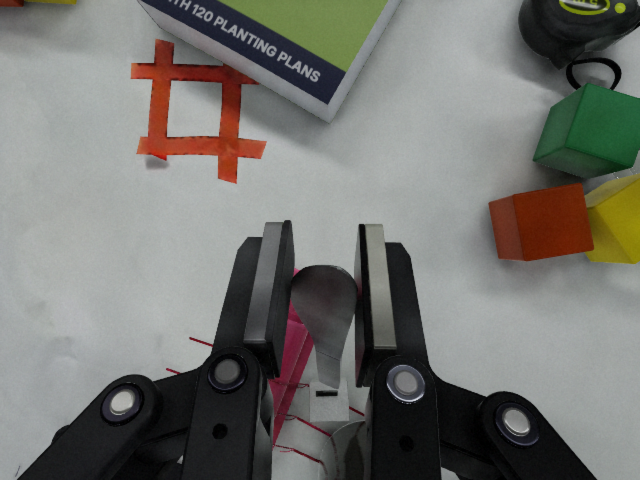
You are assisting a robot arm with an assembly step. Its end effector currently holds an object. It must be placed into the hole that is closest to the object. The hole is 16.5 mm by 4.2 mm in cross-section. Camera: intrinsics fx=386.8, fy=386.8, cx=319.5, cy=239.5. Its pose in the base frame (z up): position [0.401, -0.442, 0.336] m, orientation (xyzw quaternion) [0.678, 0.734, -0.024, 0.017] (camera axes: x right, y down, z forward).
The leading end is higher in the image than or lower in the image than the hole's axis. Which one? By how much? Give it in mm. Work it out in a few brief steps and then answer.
Leading end at (329,383), hole at (326,393)
Gap along the axis ≈ 15.5 mm
Pushed straight in, it lands at (329,385)
Its miss has a component of 7.8 px up in the image
Scale that way ≈ 1.42 px/mm
Offset = 7.8 / 1.42 = 5.5 mm
=> 5.5 mm higher

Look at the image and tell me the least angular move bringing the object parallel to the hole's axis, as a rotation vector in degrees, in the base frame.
[-1, 2, 0]

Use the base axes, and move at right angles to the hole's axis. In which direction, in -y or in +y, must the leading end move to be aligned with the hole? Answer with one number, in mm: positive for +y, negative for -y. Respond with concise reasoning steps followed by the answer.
Move right ≈ -2.0 mm, along [-0.09, 1.00, -0.04]
Move down in the image ≈ 5.5 mm, along [0.91, 0.10, 0.41]
y: -2.0 × 1.0 + 5.5 × 0.1 = -1.4 mm
=> -1.4

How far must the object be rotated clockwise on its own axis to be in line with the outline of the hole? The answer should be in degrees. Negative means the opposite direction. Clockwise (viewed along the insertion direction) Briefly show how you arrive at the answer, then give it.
Across its leading end, its midline runs from (321,380) to (337,387)
Matched to the hole, that would run from (320,384) to (338,383)
So it's rolled about 25° clockwise
=> -25

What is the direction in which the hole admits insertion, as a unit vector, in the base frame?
[0.41, 0.00, -0.91]

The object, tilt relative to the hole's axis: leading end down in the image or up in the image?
down
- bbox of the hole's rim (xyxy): [315, 390, 337, 396]
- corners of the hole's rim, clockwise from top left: (315,390), (337,390), (337,396), (315,396)
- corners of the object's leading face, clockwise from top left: (322,378), (338,385), (336,389), (320,382)
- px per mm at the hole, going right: 1.3
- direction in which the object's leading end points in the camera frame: [0.03, 0.46, 0.89]
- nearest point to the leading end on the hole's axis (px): (326,391)
